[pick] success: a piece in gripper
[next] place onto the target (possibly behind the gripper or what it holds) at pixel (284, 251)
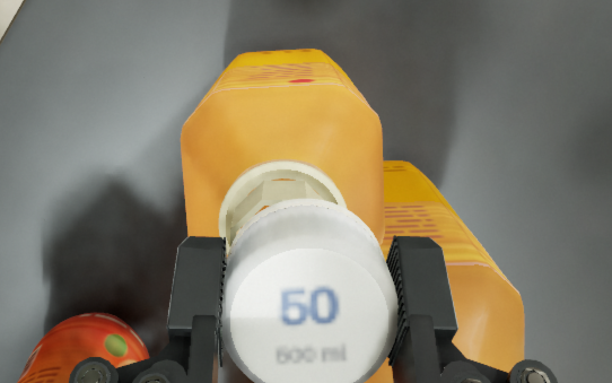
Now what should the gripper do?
Move the piece 4.3 mm left and 2.2 mm away from the camera. Then slide it straight on.
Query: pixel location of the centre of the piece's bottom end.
(305, 274)
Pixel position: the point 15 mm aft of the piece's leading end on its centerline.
(307, 308)
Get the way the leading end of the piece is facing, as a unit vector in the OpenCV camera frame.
[0.02, -0.19, 0.98]
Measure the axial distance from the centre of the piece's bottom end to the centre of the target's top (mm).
19.2
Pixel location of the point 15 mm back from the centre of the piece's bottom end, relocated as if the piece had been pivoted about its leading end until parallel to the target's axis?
(307, 307)
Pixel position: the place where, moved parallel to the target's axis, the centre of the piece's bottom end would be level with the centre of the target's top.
(302, 241)
